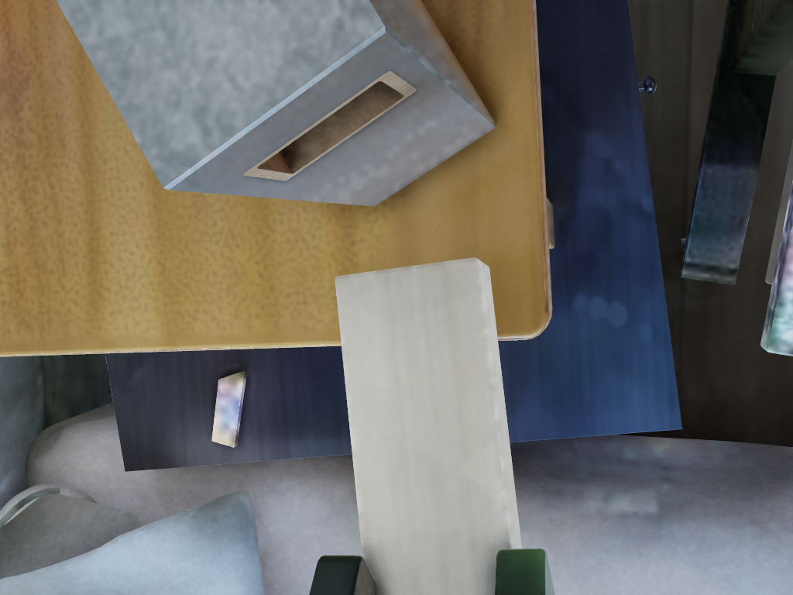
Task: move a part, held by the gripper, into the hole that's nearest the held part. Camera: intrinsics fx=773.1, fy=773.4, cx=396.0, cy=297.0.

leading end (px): (413, 270)
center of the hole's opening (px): (332, 131)
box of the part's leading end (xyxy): [333, 256, 489, 282]
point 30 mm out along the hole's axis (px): (420, 280)
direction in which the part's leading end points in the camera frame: [-0.11, -0.99, 0.08]
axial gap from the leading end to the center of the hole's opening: 28 mm
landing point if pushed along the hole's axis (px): (334, 134)
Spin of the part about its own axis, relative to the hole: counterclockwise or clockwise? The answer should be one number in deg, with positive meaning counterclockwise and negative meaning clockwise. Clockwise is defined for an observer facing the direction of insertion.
-3.7
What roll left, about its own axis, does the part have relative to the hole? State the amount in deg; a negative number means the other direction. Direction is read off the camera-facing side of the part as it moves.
-3.7
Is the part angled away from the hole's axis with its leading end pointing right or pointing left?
right
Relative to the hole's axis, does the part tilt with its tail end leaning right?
no
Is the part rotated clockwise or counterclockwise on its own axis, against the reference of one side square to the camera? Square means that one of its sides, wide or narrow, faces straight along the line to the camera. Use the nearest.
counterclockwise
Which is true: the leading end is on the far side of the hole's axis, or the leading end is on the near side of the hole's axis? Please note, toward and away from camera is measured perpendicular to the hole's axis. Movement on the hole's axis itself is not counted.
far side
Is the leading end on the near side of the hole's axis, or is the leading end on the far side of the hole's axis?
far side
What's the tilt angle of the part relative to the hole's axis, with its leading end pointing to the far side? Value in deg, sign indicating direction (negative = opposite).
2.7
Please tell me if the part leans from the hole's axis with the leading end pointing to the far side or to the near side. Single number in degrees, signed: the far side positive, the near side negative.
2.7
